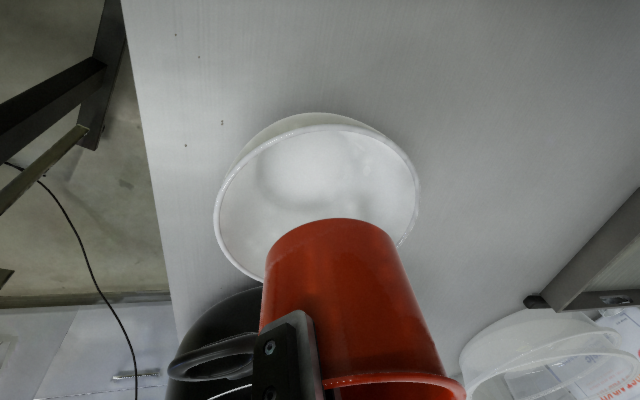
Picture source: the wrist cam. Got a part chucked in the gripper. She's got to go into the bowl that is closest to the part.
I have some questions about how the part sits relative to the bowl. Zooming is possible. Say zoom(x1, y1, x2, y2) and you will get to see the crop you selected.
zoom(160, 10, 550, 400)
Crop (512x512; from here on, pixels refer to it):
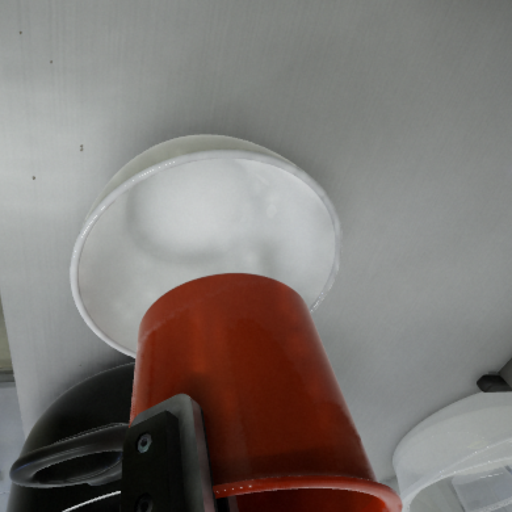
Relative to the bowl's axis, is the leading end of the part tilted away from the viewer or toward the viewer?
toward
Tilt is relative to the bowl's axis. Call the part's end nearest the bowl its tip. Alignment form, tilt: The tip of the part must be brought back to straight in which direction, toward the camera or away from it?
The tip must be brought back 3° away from the camera.
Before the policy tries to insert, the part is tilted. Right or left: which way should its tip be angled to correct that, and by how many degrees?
Left, 6 degrees
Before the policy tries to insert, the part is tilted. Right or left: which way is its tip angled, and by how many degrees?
Right, 6 degrees
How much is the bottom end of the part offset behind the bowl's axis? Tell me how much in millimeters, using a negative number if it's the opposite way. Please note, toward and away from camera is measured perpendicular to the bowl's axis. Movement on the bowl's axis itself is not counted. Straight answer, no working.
13
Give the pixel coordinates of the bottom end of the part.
(224, 329)
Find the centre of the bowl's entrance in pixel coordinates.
(213, 280)
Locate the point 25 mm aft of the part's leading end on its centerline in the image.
(231, 378)
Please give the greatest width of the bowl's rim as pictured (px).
264
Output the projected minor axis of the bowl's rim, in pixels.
198
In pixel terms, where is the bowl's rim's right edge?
(337, 244)
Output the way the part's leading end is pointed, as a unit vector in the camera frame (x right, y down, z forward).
[-0.09, -0.66, 0.75]
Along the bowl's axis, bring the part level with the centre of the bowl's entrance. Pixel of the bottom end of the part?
(216, 300)
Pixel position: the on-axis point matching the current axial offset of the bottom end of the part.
(222, 309)
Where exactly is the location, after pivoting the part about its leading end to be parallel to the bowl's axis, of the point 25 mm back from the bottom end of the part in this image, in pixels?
(237, 375)
